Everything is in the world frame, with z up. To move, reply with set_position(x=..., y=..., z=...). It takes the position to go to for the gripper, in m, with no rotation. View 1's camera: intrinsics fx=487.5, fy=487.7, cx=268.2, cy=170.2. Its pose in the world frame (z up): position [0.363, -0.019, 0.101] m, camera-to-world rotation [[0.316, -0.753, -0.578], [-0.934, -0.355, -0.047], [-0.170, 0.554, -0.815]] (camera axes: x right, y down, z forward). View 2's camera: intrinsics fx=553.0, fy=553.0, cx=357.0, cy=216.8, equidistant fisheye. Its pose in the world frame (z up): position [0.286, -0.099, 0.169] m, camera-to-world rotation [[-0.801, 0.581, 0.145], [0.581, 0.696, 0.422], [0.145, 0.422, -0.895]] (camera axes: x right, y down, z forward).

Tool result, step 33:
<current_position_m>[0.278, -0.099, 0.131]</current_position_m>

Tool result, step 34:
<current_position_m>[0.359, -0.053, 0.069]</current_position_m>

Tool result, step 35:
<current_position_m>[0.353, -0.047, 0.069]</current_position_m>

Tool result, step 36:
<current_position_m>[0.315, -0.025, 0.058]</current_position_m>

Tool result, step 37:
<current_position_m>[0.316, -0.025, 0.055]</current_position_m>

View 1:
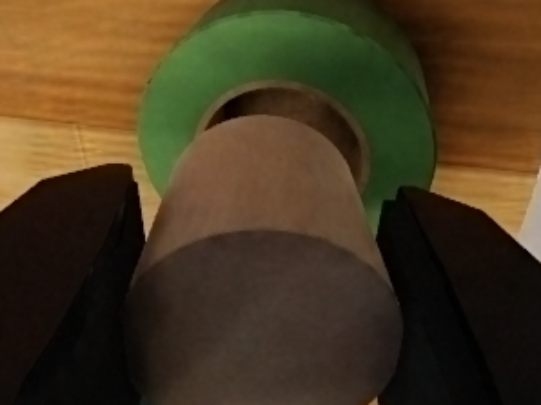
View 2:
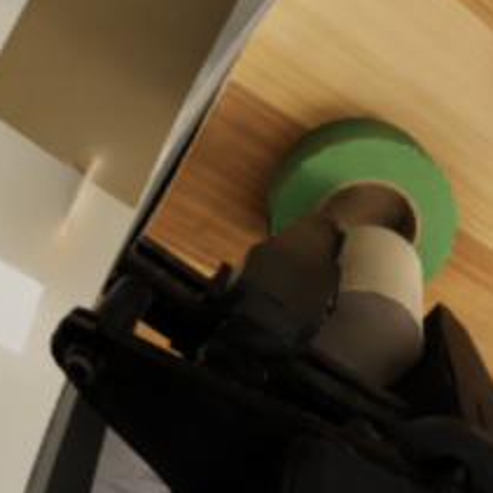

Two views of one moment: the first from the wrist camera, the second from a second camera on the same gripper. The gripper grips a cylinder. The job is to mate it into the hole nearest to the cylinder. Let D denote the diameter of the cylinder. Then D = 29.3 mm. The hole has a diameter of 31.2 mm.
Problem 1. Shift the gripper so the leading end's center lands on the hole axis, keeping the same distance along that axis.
set_position(x=0.312, y=-0.027, z=0.055)
